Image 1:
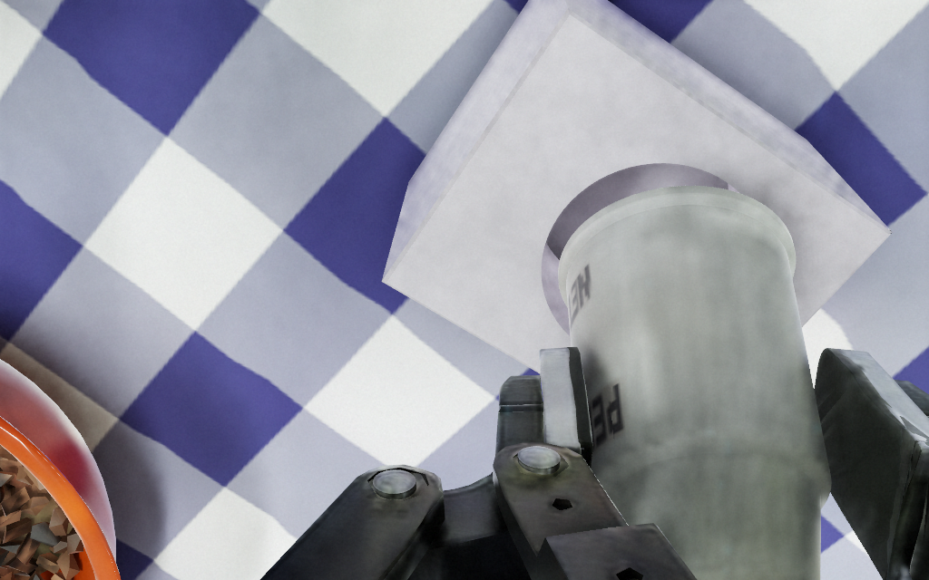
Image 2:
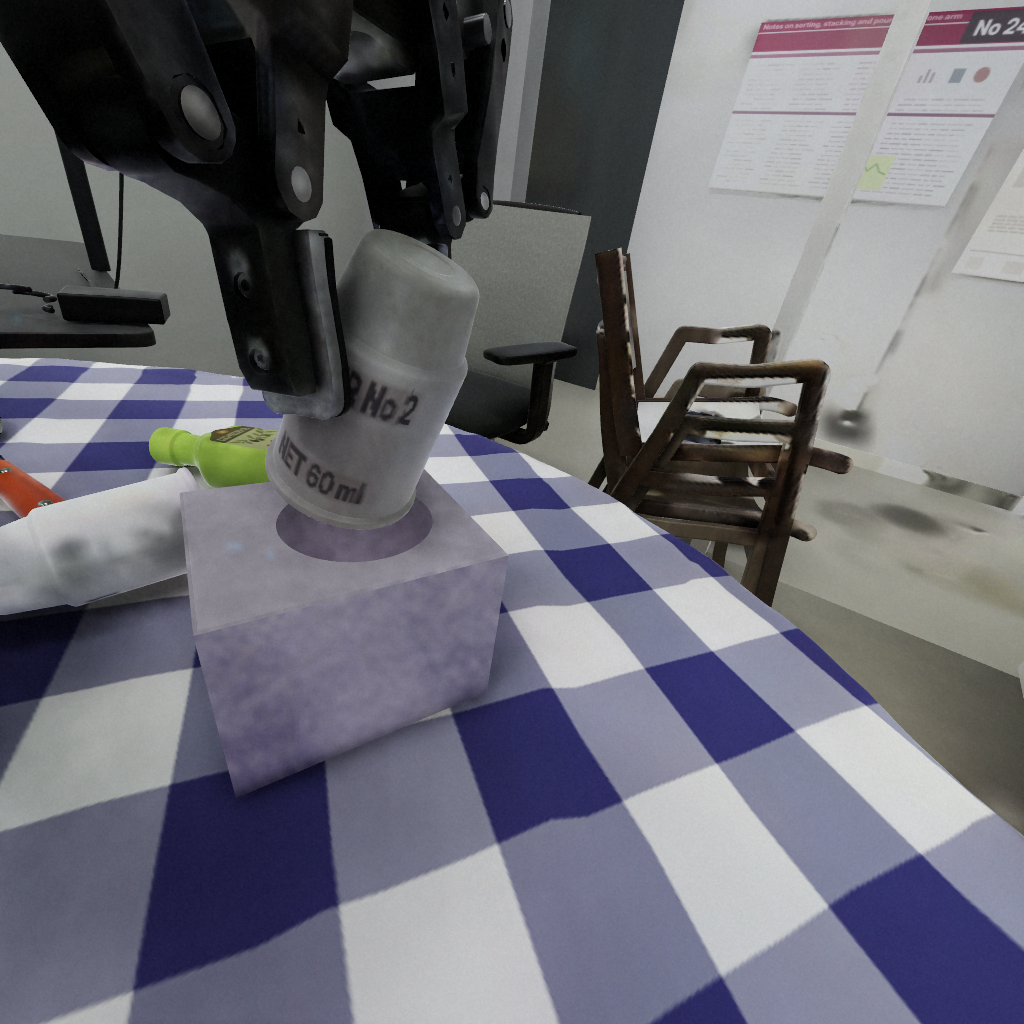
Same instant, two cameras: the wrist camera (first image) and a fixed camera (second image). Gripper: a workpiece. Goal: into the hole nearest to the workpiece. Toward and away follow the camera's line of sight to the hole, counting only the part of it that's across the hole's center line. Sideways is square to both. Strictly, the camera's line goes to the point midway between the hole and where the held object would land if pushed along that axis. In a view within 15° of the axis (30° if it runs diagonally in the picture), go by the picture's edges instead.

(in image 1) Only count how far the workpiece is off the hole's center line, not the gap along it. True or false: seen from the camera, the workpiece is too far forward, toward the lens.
True
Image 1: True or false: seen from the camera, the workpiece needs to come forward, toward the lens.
False
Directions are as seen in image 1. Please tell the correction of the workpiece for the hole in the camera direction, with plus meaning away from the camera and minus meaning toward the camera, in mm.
+5.2 mm
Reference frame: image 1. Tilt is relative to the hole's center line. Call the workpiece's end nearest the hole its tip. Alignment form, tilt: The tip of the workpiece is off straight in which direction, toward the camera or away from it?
The tip is off straight by 21° toward the camera.
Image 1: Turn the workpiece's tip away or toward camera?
away
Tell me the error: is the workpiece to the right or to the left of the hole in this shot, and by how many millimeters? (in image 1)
To the right, 4.0 millimeters
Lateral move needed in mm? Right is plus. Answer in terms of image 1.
-4.0 mm
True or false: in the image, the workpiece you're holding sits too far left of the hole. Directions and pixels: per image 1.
False
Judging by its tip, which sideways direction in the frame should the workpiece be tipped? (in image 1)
Left
